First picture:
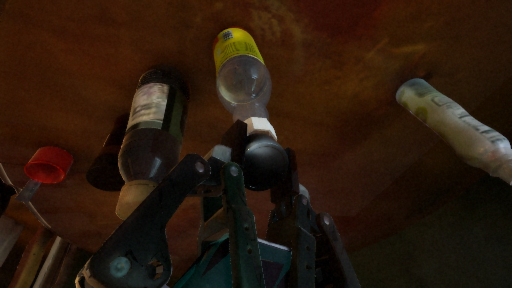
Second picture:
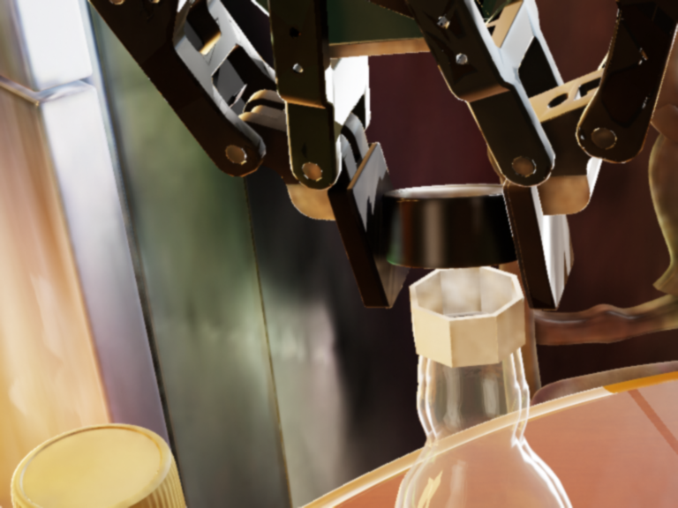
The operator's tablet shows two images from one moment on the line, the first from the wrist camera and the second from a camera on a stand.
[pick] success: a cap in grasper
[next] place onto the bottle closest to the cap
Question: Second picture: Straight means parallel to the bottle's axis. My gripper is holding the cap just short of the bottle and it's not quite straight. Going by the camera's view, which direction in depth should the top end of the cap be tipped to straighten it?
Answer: Toward the camera
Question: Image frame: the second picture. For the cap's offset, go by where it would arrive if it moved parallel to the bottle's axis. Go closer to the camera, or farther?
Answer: Farther.
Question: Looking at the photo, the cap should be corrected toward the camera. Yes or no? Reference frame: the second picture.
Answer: No
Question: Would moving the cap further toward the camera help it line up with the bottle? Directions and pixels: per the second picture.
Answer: No
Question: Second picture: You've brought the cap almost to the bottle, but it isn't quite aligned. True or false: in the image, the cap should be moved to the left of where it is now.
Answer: False
